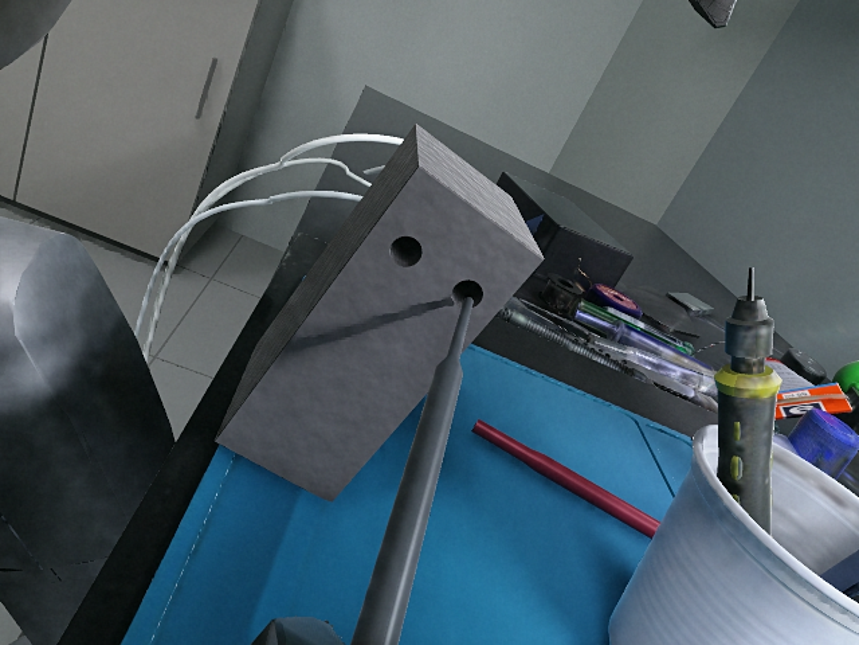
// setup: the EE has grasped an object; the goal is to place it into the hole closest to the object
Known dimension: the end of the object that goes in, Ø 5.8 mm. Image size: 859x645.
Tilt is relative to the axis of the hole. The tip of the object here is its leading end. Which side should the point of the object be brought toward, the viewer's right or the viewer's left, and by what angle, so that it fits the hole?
The viewer's left, 12.1°

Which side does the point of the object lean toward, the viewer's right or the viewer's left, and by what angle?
The viewer's right, 12.1°

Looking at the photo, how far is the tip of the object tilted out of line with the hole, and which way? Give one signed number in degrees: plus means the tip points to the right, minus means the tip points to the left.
12.1°
